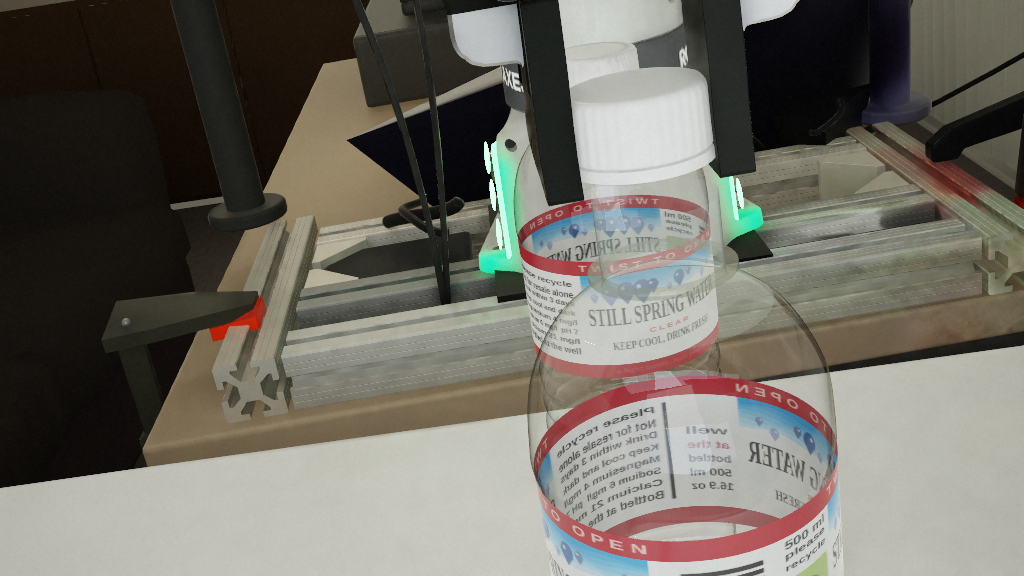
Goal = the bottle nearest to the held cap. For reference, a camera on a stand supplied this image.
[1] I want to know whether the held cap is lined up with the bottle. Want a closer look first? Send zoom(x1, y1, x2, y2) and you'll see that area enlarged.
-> zoom(470, 50, 800, 380)
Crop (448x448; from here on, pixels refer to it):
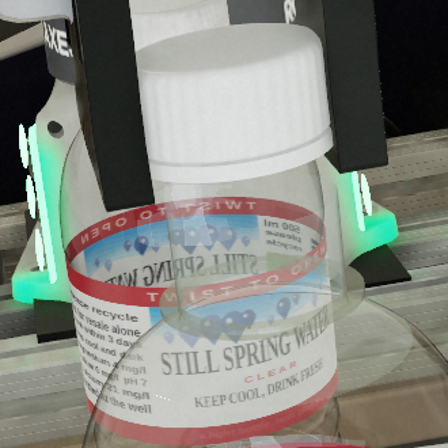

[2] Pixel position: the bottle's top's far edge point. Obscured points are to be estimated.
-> (256, 254)

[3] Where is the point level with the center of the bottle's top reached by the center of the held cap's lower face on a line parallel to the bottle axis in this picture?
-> (248, 292)

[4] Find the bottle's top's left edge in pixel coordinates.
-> (158, 300)

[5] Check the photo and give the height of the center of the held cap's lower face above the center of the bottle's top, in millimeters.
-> 21.5 mm

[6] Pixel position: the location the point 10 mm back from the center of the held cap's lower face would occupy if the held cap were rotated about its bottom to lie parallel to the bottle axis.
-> (225, 80)

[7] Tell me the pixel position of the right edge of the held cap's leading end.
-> (335, 137)

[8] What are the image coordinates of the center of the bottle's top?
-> (260, 289)

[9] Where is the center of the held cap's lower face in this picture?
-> (232, 150)

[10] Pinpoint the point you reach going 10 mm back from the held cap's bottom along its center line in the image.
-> (224, 80)

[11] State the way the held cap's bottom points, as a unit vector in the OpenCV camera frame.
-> [0.15, 0.91, 0.37]
